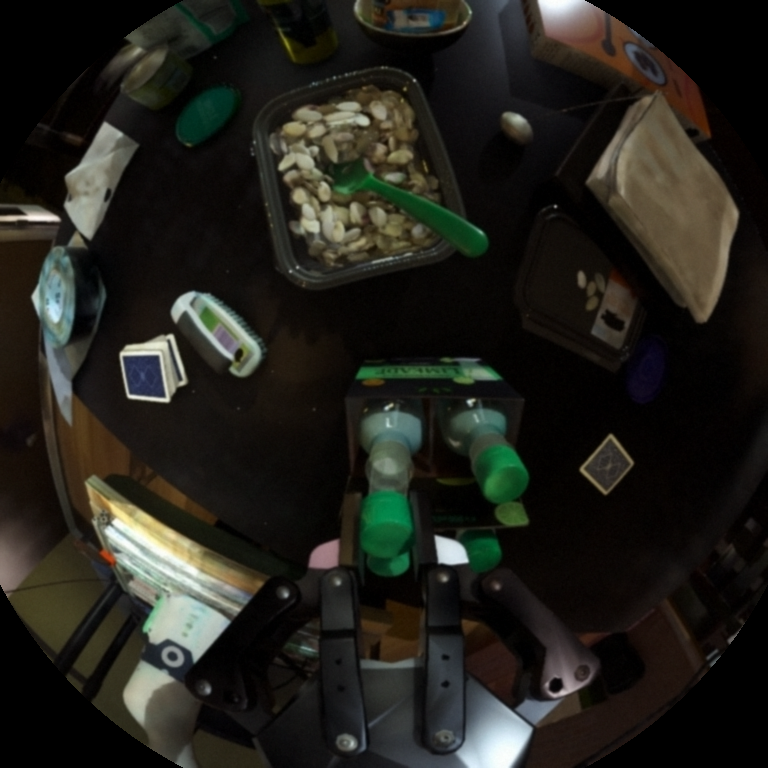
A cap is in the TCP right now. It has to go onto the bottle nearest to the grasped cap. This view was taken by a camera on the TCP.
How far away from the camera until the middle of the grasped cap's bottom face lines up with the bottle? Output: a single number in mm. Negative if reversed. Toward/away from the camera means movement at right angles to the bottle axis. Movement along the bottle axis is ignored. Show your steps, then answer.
Leading end at (385, 510), bottle at (388, 492)
Gap along the axis ≈ 10.4 mm
Pushed straight on, it lands at (386, 496)
Its miss has a component of 4.9 px farther from the camera
Scale that way ≈ 1.57 px/mm
Offset = 4.9 / 1.57 = 3.1 mm
=> -3.1
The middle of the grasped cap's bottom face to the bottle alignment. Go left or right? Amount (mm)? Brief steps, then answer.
Leading end at (385, 510), bottle at (388, 492)
Gap along the axis ≈ 10.4 mm
Pushed straight on, it lands at (386, 496)
Its miss has a component of 1.8 px left
Scale that way ≈ 2.05 px/mm
Offset = 1.8 / 2.05 = 0.9 mm
=> 0.9 mm right
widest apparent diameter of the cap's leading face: 53 px
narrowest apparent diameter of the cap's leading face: 38 px
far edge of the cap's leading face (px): (384, 528)
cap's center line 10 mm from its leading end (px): (386, 525)
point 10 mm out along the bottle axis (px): (387, 505)
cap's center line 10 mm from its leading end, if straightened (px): (384, 525)
